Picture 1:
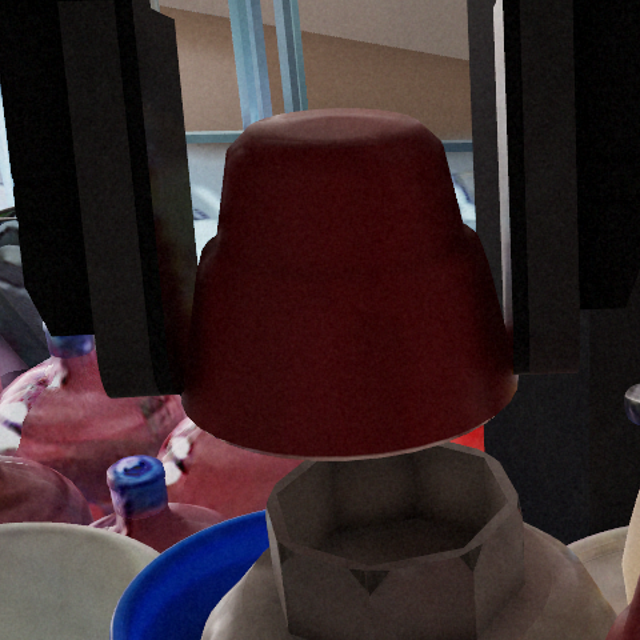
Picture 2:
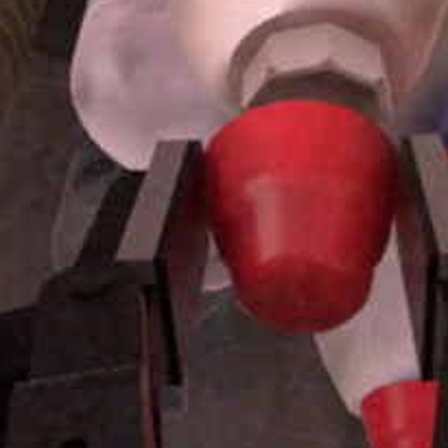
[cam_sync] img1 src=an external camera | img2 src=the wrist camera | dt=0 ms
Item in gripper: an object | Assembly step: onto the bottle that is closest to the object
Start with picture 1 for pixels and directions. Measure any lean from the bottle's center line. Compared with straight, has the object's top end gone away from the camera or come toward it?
Away

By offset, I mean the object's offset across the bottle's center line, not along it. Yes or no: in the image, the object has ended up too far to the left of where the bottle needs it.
Yes
